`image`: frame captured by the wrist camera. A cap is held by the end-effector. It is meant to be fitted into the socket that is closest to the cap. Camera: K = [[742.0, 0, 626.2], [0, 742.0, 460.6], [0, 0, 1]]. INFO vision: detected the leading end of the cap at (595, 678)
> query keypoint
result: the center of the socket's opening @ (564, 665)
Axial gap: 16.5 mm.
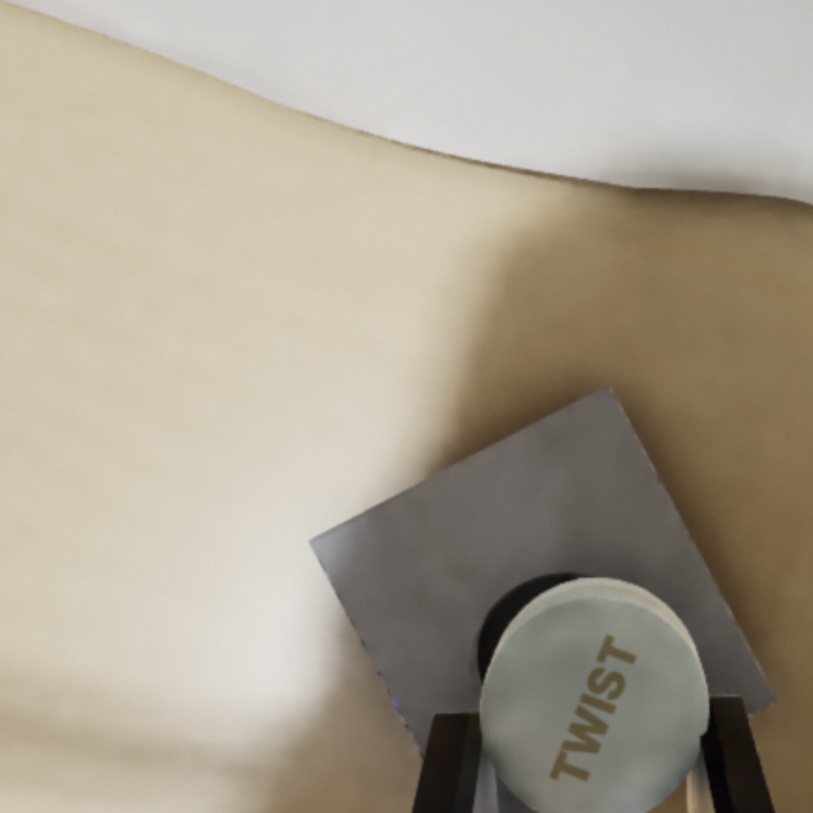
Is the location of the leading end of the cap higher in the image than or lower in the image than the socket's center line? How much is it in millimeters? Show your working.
Leading end at (595, 678), socket at (564, 665)
Gap along the axis ≈ 16.5 mm
Pushed straight in, it lands at (591, 657)
Its miss has a component of 7.2 px up in the image
Scale that way ≈ 5.65 px/mm
Offset = 7.2 / 5.65 = 1.3 mm
Final answer: Higher, 1.3 mm
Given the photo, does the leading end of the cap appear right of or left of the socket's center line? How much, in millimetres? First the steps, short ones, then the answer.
Leading end at (595, 678), socket at (564, 665)
Gap along the axis ≈ 16.5 mm
Pushed straight in, it lands at (591, 657)
Its miss has a component of 27.5 px right
Scale that way ≈ 5.58 px/mm
Offset = 27.5 / 5.58 = 4.9 mm
Final answer: Right, 4.9 mm
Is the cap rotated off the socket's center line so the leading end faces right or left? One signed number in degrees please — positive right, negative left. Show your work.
Leading end at (595, 678)
20 mm back along its center line: (593, 710)
If it were straight, that would be at (602, 714)
The difference has a component of 9.1 px left
At about 7.64 px/mm, that's 9.1 / 7.64 = 1.2 mm
Its back end leans asin(1.2 / 20) = 3° that way, so its leading end points right
Final answer: 3
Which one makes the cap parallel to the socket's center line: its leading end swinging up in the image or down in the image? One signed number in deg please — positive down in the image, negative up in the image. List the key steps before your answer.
Leading end at (595, 678)
20 mm back along its center line: (593, 710)
If it were straight, that would be at (602, 714)
The difference has a component of 4.1 px up in the image
At about 7.78 px/mm, that's 4.1 / 7.78 = 0.5 mm
Its back end leans asin(0.5 / 20) = 1° that way, so its leading end points down in the image
Final answer: -1
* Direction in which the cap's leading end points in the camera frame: [-0.03, 0.09, 1.00]
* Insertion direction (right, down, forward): [-0.09, 0.06, 0.99]
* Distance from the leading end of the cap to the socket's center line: 5.1 mm
